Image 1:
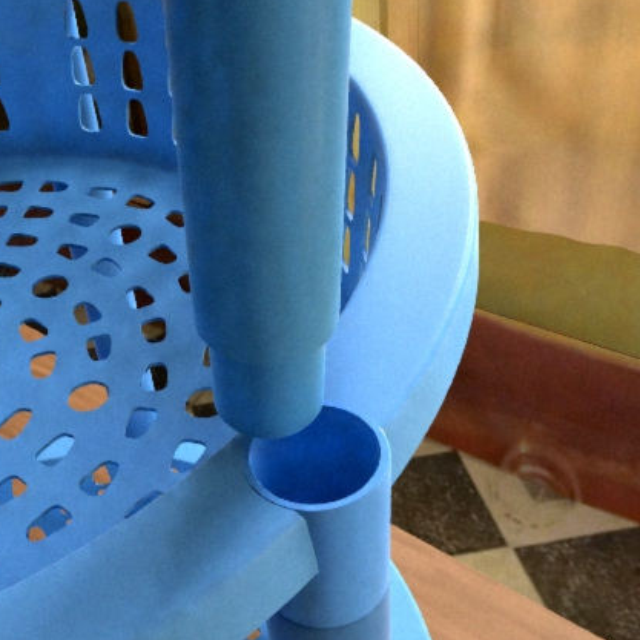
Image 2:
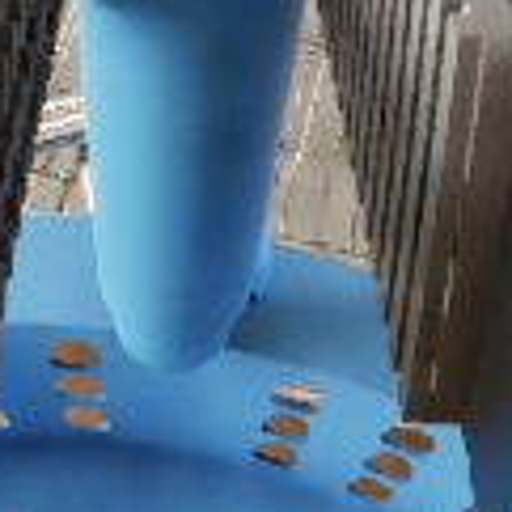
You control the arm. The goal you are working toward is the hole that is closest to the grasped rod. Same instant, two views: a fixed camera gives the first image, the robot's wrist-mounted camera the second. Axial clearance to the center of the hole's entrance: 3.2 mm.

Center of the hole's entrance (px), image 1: (314, 452)
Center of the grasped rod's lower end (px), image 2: (173, 319)

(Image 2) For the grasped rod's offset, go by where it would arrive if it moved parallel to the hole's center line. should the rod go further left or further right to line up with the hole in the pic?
further right
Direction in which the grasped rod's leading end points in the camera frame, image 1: [0.03, 0.75, 0.66]
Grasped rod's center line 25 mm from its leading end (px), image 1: (265, 278)
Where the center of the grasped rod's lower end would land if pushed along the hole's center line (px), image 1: (270, 412)
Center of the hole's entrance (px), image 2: (205, 262)
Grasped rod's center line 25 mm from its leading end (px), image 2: (177, 253)

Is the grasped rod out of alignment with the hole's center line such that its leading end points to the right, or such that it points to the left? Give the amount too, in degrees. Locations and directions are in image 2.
1° left

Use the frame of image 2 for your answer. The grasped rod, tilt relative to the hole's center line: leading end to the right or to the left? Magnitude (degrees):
1° left
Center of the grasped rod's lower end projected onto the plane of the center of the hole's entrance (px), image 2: (173, 324)

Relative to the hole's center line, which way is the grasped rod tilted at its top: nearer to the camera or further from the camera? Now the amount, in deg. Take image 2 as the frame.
5° further

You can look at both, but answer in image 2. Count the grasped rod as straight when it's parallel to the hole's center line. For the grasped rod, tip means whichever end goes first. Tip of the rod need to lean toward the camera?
No
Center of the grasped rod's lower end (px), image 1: (268, 398)

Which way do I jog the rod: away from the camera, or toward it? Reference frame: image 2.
away
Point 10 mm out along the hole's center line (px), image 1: (310, 405)

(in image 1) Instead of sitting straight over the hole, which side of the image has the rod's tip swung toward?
Left

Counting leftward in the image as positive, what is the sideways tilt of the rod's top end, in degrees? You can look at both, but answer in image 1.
-4°
